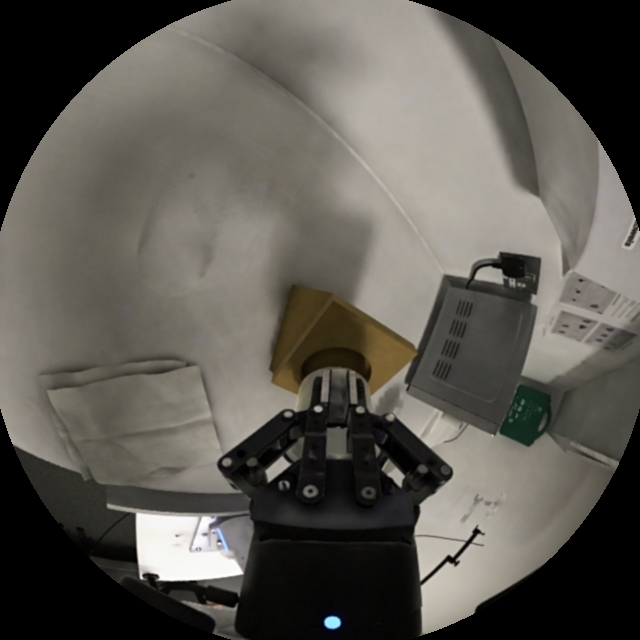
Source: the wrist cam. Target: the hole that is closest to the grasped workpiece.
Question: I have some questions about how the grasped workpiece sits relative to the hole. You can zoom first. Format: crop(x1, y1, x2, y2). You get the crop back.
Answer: crop(240, 310, 410, 480)
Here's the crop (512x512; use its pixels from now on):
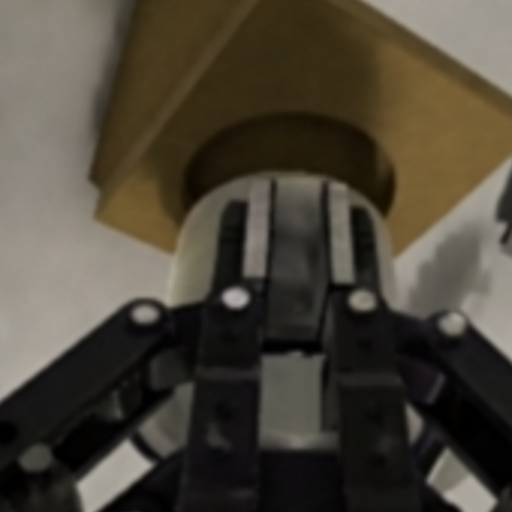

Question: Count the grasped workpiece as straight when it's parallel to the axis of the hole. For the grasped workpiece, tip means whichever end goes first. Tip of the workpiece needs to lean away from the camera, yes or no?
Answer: No

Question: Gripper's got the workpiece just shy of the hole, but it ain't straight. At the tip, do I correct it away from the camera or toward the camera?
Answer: Toward

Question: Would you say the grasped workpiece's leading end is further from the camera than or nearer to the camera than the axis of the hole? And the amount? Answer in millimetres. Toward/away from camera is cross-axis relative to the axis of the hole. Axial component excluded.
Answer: 18 mm further

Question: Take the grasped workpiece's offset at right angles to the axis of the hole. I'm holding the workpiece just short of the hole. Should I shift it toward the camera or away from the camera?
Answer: I should shift it toward the camera.

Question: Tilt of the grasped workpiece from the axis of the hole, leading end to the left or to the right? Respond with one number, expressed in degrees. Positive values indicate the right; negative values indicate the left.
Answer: 2

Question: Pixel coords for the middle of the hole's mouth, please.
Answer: (288, 196)

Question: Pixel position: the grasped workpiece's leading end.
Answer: (284, 248)

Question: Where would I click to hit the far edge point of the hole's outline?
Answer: (290, 264)

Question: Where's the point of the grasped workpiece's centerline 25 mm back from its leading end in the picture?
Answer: (283, 297)

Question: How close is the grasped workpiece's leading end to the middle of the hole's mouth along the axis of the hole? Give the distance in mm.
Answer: 10 mm

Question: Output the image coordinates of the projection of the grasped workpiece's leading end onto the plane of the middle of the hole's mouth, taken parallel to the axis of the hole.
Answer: (284, 229)
